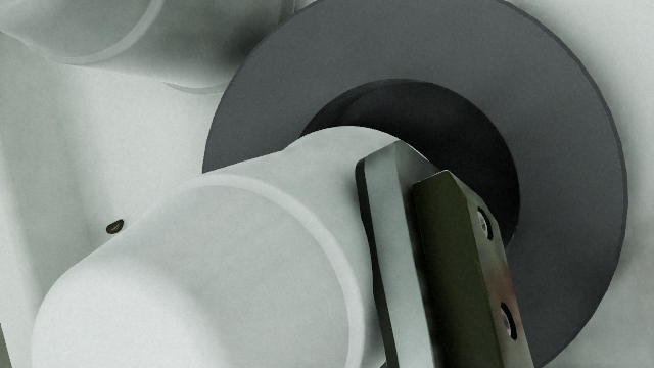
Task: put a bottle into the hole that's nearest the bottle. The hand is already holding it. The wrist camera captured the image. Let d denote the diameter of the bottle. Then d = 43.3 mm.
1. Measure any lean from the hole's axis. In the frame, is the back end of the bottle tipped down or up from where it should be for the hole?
down
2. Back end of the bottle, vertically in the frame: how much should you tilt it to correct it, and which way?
5°, up
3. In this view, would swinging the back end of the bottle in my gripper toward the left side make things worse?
Yes
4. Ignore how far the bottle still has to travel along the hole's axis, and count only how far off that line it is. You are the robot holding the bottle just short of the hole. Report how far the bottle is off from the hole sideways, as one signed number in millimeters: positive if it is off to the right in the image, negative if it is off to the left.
-7.2 mm
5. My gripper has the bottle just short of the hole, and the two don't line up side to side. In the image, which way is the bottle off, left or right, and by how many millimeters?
Left, 7.2 mm
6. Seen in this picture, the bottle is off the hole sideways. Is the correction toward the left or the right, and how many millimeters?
Toward the right, 7.2 mm
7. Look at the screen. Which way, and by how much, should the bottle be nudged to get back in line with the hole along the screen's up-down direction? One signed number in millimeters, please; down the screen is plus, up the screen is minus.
-7.4 mm
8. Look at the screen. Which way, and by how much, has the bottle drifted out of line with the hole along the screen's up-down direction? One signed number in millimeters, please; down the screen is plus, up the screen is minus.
+7.4 mm
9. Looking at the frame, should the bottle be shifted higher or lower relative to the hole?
Higher
